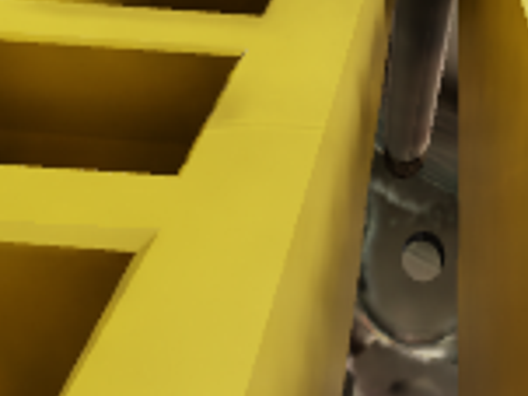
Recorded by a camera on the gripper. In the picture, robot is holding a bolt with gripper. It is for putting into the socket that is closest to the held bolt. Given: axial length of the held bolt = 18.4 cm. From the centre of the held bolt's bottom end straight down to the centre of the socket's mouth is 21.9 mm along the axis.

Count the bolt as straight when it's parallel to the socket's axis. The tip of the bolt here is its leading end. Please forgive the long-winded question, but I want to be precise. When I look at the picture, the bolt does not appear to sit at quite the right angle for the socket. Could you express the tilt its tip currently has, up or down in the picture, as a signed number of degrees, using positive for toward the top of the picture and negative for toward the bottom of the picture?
-6°

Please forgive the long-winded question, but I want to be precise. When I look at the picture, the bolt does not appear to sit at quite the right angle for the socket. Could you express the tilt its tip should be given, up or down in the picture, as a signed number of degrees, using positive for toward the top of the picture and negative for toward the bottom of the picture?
+6°

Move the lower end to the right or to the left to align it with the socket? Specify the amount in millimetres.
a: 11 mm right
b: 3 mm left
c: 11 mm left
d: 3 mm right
d

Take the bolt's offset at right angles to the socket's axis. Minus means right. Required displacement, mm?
-3 mm

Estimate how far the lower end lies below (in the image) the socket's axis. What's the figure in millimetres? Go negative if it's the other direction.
-8

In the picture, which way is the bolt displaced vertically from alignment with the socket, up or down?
Up
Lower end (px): (403, 157)
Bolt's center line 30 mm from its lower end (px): (416, 59)
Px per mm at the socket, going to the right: 7.2
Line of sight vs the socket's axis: 7°
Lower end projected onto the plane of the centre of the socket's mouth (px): (400, 190)
